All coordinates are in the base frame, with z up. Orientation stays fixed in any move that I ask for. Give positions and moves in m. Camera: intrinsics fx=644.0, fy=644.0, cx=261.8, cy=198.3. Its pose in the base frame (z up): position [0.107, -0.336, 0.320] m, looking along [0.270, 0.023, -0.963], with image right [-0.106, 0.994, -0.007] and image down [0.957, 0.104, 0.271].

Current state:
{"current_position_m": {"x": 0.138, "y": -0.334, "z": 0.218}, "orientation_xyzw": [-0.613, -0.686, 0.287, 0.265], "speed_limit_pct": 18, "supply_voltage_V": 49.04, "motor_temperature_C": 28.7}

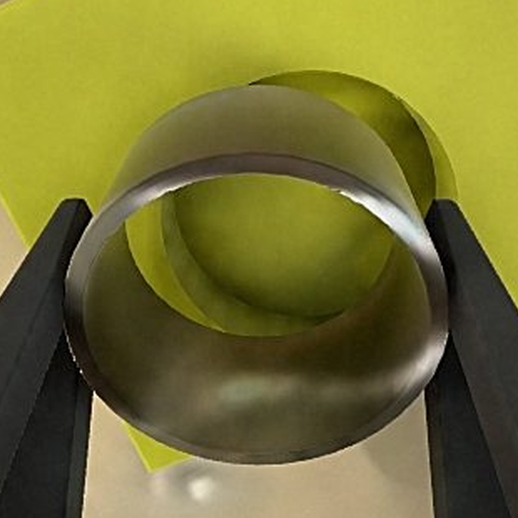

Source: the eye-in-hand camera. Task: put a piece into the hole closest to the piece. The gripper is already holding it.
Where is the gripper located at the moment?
{"x": 0.138, "y": -0.334, "z": 0.218}
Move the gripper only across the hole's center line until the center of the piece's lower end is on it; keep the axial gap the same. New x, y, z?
{"x": 0.138, "y": -0.324, "z": 0.218}
